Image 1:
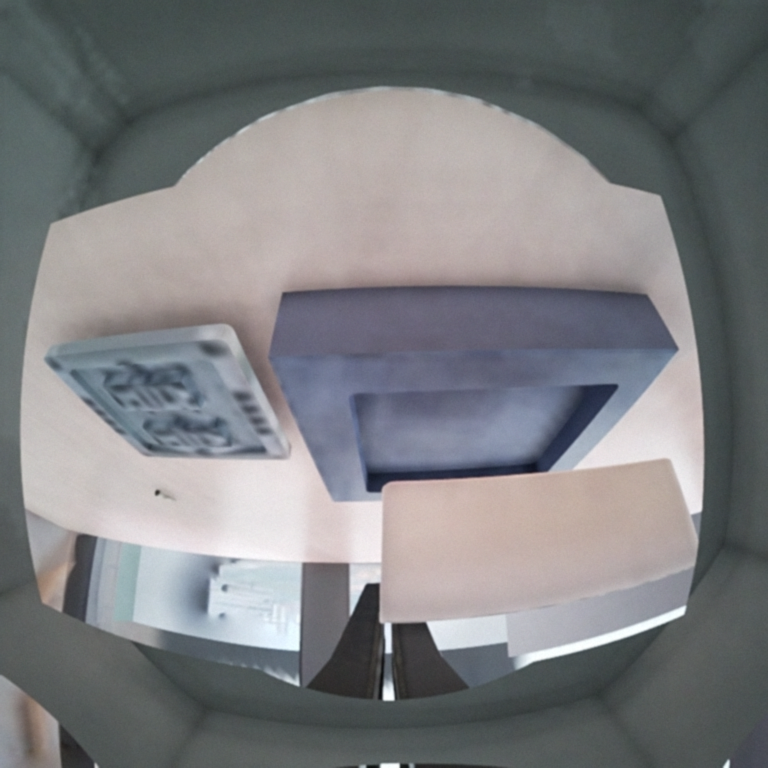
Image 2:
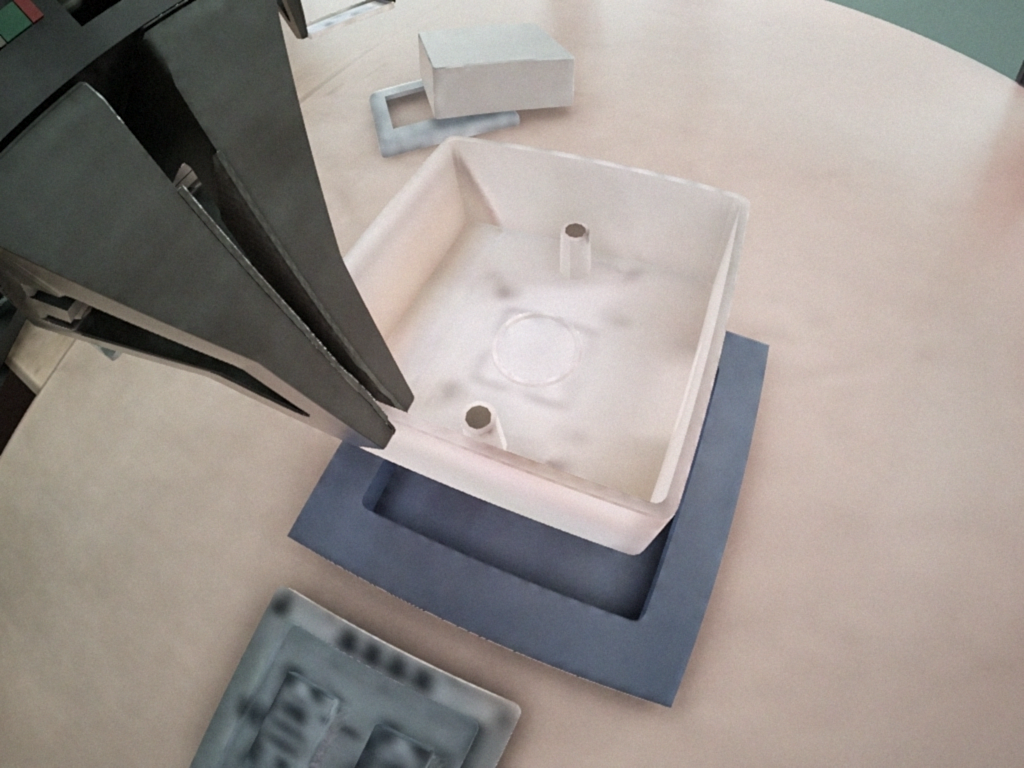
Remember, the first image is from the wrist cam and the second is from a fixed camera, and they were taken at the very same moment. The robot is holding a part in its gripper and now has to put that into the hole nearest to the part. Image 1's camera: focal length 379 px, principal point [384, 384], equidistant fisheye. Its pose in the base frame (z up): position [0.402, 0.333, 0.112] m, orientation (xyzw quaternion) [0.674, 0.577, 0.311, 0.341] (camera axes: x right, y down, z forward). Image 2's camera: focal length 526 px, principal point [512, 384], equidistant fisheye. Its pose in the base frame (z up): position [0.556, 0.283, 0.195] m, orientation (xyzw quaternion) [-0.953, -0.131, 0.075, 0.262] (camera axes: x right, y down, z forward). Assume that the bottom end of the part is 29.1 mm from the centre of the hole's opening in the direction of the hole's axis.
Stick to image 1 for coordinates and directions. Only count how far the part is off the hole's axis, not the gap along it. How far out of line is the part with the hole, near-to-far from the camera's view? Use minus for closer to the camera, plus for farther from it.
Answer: -4 mm
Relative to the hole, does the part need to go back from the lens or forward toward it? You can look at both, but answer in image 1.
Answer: Back from the lens, 4 mm.
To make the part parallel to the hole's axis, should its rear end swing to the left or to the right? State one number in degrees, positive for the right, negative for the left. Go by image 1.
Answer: 0.4
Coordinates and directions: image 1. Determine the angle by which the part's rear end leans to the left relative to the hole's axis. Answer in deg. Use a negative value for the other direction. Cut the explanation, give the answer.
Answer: 0.4
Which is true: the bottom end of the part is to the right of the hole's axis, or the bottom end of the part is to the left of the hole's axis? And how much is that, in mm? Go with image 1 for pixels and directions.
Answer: 9 mm right
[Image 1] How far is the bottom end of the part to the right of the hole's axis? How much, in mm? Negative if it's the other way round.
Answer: 9
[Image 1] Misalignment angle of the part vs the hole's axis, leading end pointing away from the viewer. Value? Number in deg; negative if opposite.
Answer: 0.9
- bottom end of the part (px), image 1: [507, 517]
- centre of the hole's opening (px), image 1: [472, 451]
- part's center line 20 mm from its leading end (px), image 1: [514, 573]
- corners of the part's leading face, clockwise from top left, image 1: [382, 480], [673, 454], [566, 532], [386, 548]
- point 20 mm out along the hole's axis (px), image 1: [479, 500]
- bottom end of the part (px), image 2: [536, 352]
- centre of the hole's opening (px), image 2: [551, 433]
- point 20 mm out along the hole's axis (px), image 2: [550, 400]
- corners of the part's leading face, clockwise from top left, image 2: [466, 218], [721, 284], [640, 559], [325, 432]
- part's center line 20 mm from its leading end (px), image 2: [532, 303]
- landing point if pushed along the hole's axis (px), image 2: [540, 405]
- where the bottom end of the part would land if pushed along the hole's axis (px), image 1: [495, 443]
